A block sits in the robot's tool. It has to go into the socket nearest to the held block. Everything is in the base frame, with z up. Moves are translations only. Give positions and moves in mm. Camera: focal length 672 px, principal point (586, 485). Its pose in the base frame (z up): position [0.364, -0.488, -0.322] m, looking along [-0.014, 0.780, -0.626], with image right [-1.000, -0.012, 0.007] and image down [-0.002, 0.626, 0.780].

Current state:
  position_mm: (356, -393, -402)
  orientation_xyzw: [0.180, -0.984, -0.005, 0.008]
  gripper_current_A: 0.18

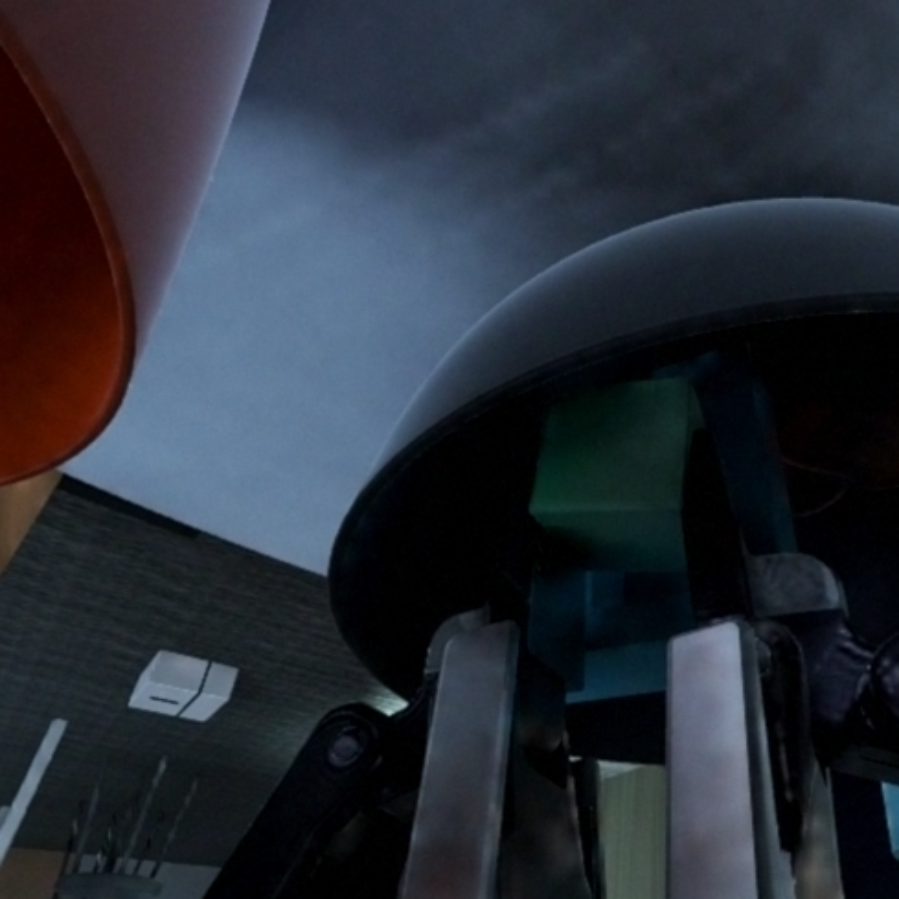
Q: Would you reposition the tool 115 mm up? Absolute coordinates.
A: (356, -393, -287)

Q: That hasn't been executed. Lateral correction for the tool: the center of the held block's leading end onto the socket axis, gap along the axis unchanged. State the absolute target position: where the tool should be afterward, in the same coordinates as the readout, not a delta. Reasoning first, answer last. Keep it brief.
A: Now at (356, -393, -402)
Move by (0, 0, 2)
x: 356 + 0 = 356
y: -393 + 0 = -393
z: -402 + 2 = -400
=> (356, -393, -400)

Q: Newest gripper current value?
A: 0.18 A
